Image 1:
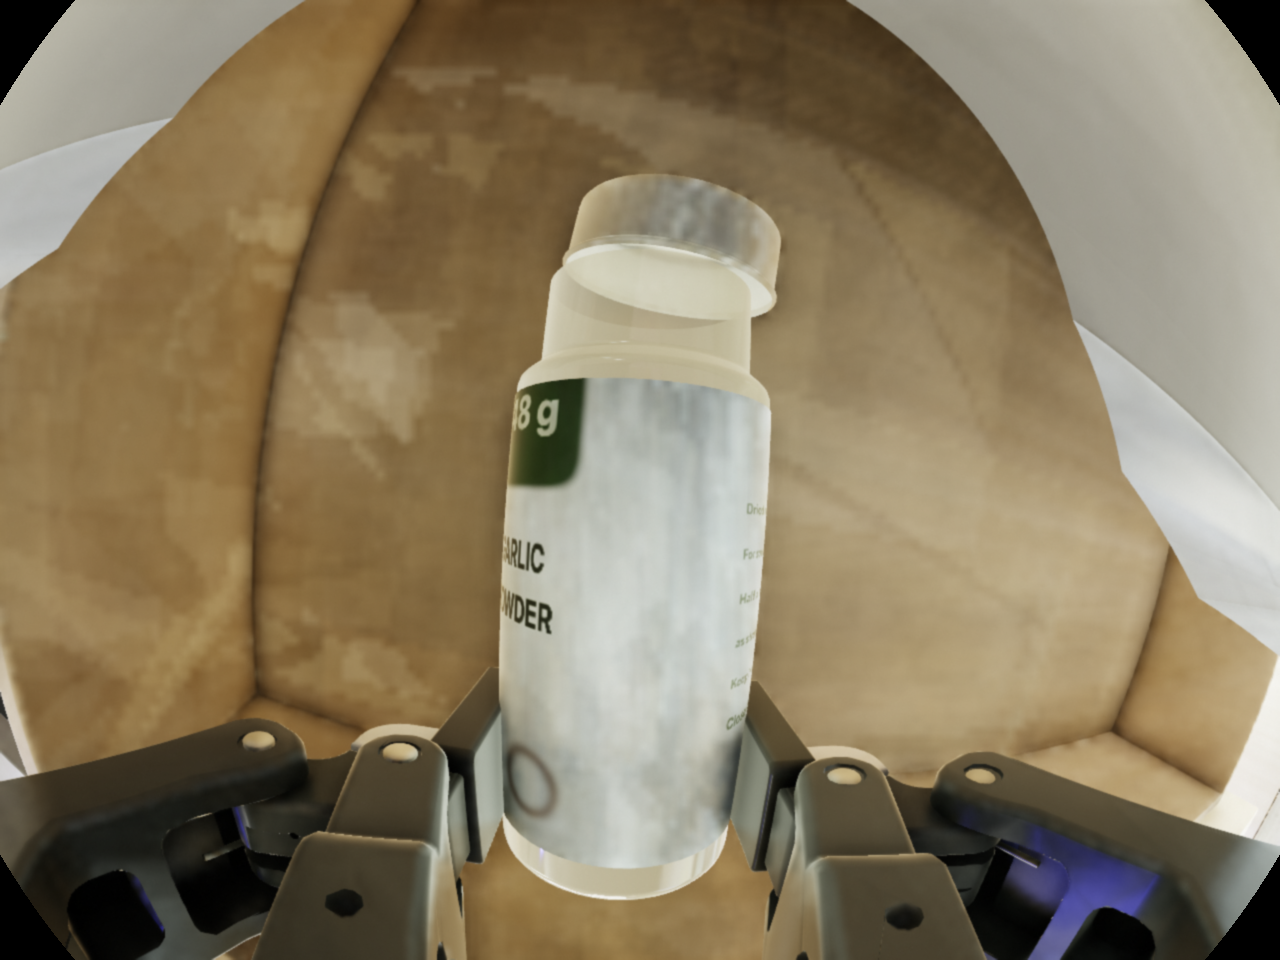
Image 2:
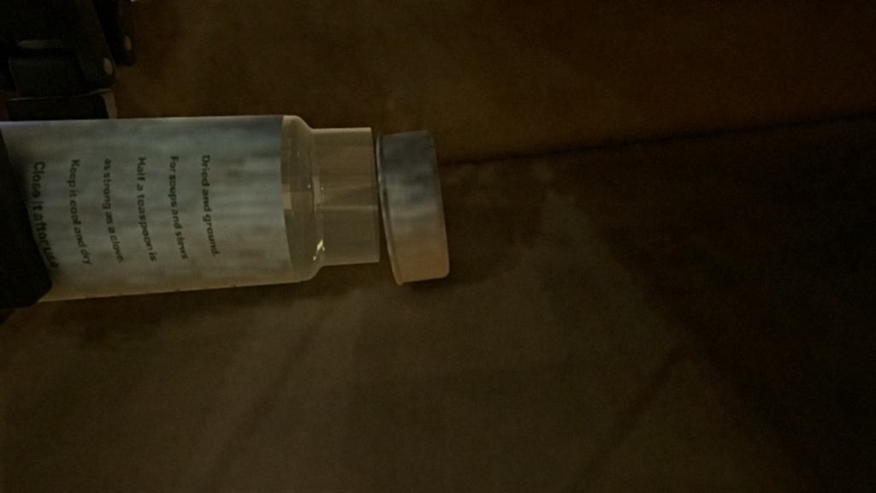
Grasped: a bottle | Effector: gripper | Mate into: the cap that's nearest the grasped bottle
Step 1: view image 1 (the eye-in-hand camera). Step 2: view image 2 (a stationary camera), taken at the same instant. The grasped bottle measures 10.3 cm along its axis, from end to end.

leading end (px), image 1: (650, 295)
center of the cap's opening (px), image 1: (668, 285)
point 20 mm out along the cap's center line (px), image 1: (648, 387)
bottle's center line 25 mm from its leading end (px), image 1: (641, 432)
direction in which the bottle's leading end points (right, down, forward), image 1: [0.07, -1.00, 0.04]
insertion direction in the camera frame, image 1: [0.19, -0.98, -0.06]
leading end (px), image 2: (374, 195)
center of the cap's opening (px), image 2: (390, 210)
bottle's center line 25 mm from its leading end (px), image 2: (278, 200)
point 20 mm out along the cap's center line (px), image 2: (315, 219)
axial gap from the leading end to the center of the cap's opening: 0.38 cm
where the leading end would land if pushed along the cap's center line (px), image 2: (388, 193)
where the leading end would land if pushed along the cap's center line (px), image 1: (654, 276)
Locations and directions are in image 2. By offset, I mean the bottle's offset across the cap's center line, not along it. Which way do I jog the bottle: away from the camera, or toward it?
toward
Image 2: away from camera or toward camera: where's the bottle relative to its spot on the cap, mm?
away from camera, 1.6 mm
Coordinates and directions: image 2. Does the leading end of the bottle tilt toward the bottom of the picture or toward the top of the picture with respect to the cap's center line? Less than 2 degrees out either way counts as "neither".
down
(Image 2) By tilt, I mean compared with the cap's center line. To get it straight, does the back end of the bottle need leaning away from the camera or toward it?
Away from the camera
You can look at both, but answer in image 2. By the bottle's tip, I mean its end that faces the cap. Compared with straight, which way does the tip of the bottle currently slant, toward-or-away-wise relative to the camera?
Away from the camera
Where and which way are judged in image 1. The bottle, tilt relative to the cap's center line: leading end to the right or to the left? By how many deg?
7 degrees left
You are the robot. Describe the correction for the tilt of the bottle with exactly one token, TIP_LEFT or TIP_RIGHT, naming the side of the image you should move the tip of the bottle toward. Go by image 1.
TIP_RIGHT
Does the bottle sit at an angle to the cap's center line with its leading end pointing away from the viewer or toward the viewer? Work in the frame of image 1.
away
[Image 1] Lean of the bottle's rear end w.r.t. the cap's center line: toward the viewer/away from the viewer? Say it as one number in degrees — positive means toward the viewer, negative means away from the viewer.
6
